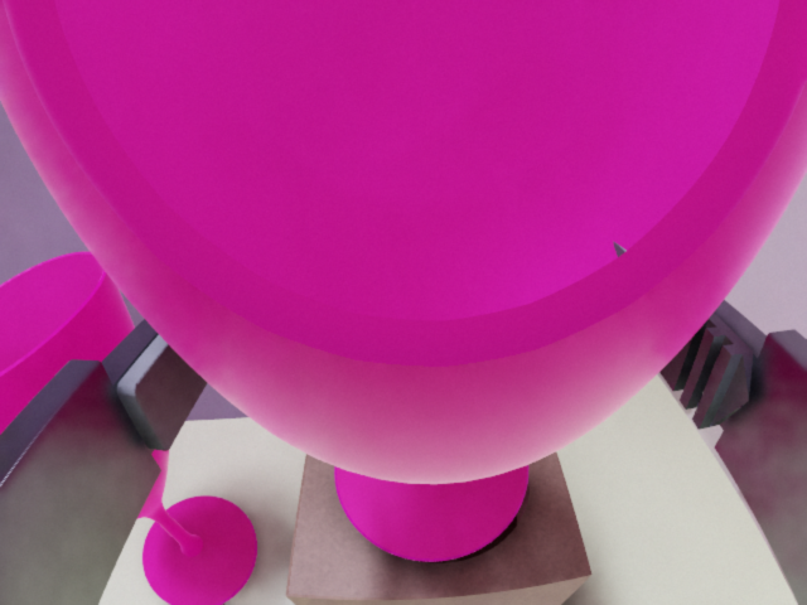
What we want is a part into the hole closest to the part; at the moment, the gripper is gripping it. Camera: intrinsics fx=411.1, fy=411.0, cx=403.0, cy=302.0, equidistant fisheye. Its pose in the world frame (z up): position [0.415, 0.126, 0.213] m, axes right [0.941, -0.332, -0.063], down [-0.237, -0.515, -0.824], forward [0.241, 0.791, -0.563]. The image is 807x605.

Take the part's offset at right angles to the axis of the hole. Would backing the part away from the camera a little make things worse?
No
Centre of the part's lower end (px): [431, 465]
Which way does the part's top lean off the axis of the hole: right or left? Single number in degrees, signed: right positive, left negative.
1
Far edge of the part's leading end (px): [431, 382]
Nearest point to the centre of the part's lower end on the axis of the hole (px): [439, 458]
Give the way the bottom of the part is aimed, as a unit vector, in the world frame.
[0.09, 0.25, -0.96]
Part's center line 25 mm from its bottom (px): [431, 443]
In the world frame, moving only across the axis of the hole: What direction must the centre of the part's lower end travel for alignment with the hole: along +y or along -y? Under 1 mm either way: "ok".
+y
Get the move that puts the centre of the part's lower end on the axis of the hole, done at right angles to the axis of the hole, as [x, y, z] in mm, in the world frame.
[4.2, 1.9, 0.0]
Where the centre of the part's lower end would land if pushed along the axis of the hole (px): [432, 485]
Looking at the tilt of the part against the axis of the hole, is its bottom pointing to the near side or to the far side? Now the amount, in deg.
15 degrees to the far side
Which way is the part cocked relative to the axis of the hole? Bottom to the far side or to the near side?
Far side
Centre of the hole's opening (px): [439, 479]
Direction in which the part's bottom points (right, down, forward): [0.06, 0.65, 0.76]
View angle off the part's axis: 17 degrees
